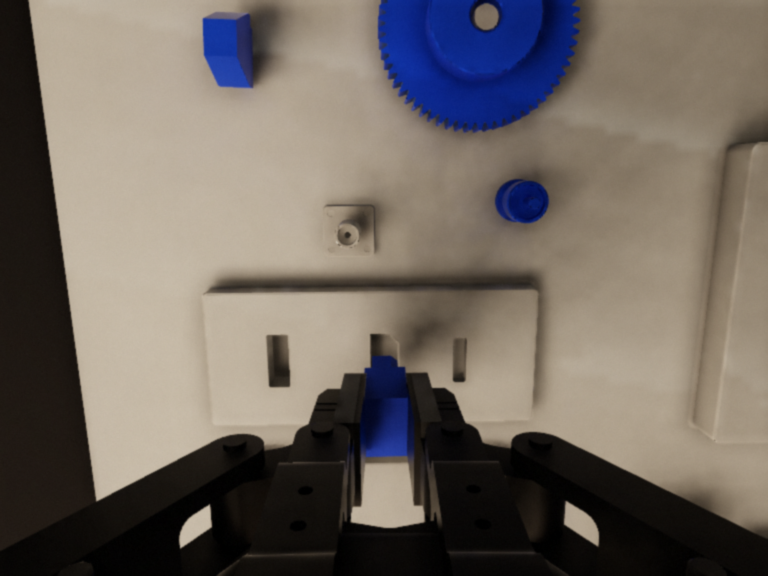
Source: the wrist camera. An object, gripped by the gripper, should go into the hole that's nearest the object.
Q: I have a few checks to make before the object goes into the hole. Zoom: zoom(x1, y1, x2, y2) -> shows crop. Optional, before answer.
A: zoom(310, 290, 470, 450)
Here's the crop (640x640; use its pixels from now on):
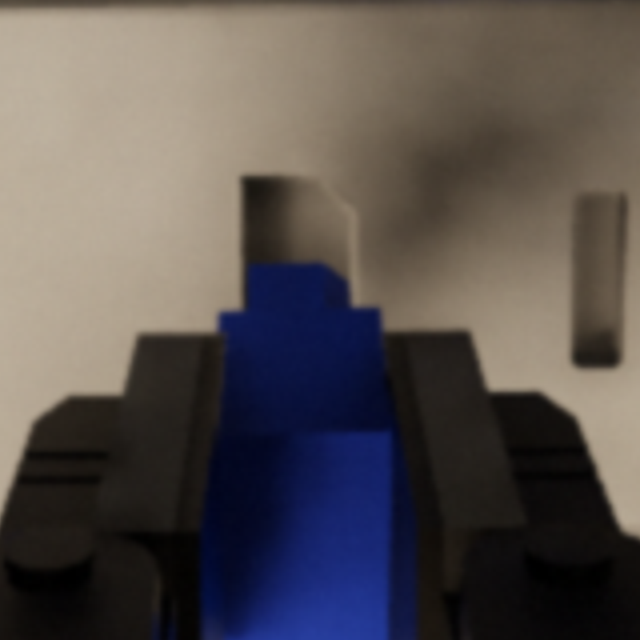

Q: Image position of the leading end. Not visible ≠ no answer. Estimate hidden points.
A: (301, 347)

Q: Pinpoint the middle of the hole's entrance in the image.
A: (299, 277)

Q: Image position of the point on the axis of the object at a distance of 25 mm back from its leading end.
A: (305, 545)

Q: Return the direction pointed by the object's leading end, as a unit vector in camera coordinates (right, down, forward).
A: [-0.01, -0.42, 0.91]

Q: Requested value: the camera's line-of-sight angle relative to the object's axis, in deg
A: 34°

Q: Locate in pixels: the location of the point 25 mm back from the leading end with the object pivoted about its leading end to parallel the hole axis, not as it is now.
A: (310, 478)

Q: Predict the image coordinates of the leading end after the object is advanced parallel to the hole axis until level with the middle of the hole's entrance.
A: (298, 297)

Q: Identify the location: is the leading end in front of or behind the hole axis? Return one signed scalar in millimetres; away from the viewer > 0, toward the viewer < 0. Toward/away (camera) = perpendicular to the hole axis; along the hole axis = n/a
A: 1.9

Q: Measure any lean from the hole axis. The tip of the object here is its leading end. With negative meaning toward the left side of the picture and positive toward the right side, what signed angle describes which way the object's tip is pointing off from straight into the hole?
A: +2°

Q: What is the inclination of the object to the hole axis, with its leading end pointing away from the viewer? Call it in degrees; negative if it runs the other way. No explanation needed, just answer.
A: -13

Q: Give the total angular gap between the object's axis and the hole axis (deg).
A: 13°
